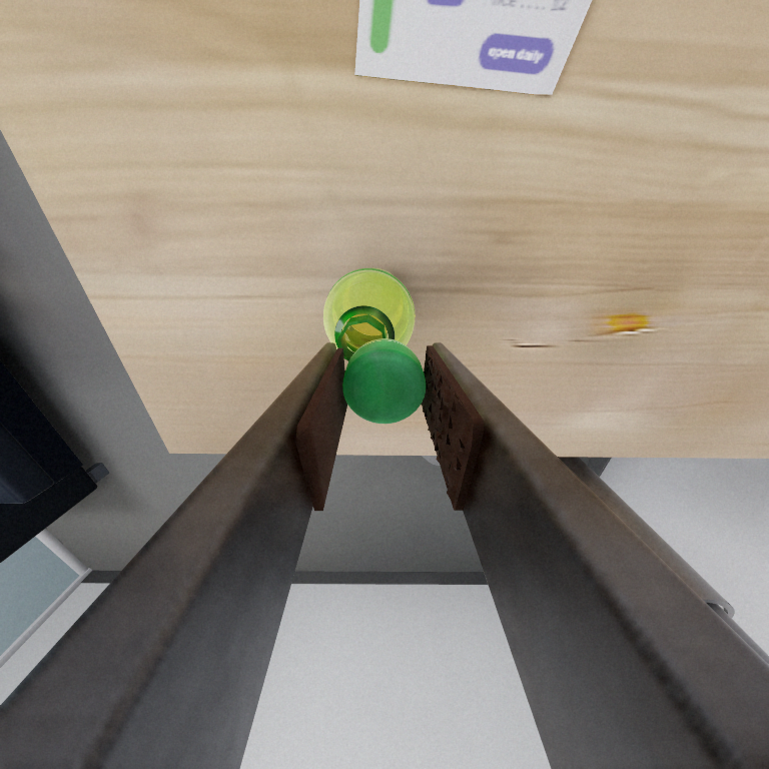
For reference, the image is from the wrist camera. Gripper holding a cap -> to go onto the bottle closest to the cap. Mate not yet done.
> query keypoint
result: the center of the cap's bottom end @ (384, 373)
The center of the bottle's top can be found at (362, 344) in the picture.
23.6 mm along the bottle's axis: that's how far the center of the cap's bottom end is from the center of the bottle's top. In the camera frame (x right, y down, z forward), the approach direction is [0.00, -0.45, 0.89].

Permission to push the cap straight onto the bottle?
No. Move the cap 0.0109 m left and 0.0034 m toward the camera. Then slide it straight on.
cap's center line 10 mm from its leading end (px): (384, 384)
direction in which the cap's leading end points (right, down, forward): [-0.01, -0.44, 0.90]
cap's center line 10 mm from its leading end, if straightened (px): (384, 385)
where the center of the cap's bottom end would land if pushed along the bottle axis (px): (384, 354)
